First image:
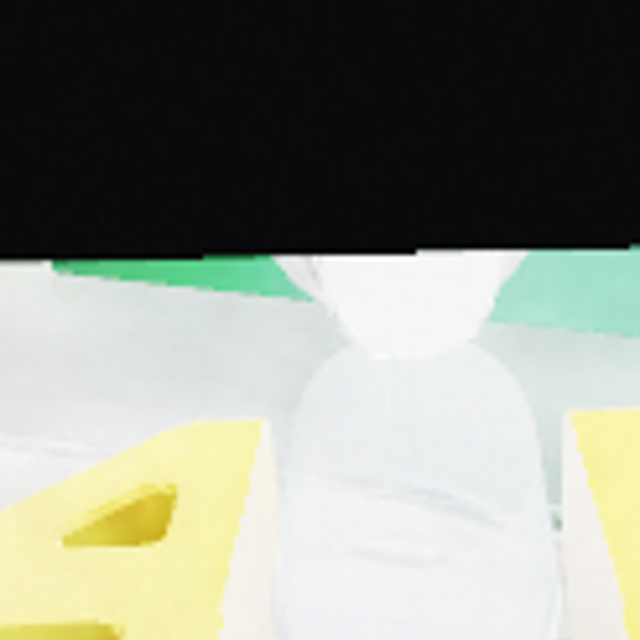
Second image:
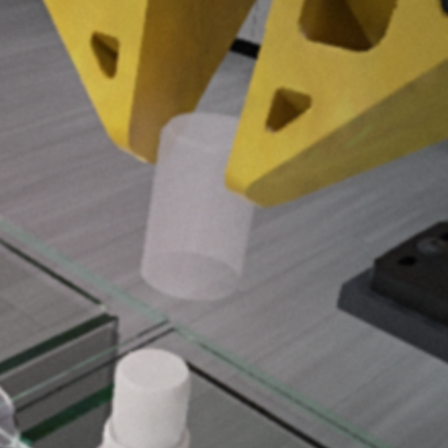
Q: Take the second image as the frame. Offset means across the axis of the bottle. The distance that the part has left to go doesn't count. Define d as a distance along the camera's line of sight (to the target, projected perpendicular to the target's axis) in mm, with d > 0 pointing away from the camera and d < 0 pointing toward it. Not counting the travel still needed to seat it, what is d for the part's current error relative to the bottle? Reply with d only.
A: 6.8
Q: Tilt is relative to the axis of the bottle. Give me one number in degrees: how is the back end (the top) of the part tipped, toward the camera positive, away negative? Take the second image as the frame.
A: -2°
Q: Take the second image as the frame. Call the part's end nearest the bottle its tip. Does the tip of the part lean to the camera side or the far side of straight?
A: It leans to the camera side, by 2°.
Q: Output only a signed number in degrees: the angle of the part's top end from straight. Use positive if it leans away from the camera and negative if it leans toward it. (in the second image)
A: 2
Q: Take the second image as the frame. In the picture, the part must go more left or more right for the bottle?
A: More left
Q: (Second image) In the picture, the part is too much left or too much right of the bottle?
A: Too much right
